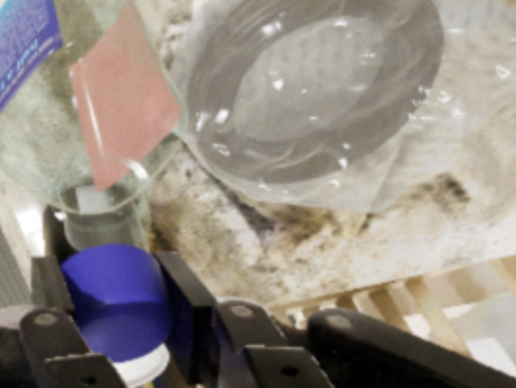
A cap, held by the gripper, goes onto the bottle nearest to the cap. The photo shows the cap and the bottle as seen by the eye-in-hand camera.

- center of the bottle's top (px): (108,227)
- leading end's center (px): (106,280)
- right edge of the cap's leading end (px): (160,269)
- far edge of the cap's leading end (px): (113,311)
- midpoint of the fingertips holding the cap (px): (102,283)
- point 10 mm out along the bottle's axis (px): (113,252)
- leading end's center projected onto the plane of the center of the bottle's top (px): (99,246)
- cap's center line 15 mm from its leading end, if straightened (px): (115,322)
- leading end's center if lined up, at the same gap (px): (116,261)

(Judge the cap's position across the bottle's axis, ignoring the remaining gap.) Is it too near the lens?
No

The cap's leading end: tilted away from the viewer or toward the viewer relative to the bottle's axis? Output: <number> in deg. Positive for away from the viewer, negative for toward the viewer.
-1

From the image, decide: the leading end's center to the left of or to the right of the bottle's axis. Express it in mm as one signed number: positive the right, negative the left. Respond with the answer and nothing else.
-4

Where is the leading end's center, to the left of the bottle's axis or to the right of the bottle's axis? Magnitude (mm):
left, 4 mm
